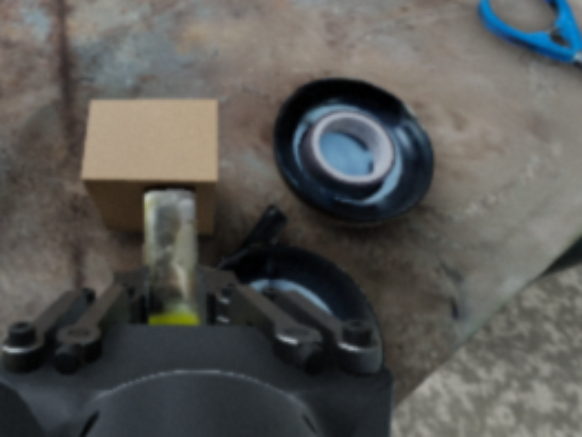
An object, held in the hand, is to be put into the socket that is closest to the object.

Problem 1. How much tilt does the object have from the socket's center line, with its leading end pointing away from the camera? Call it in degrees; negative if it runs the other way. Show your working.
If it were straight, the object would be seen about 67° from end-on
It's seen about 60° from end-on
Its tail end leans 67 - 60 = 7° closer to the camera, so its leading end points farther from the camera
=> 7
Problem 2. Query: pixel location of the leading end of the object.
x=168, y=194
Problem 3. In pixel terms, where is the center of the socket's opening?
x=169, y=190
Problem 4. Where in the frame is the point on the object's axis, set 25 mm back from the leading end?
x=170, y=241
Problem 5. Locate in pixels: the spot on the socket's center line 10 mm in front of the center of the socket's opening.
x=168, y=209
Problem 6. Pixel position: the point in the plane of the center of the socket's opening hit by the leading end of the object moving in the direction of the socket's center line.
x=169, y=187
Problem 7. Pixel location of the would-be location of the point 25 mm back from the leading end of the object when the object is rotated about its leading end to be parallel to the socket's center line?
x=166, y=243
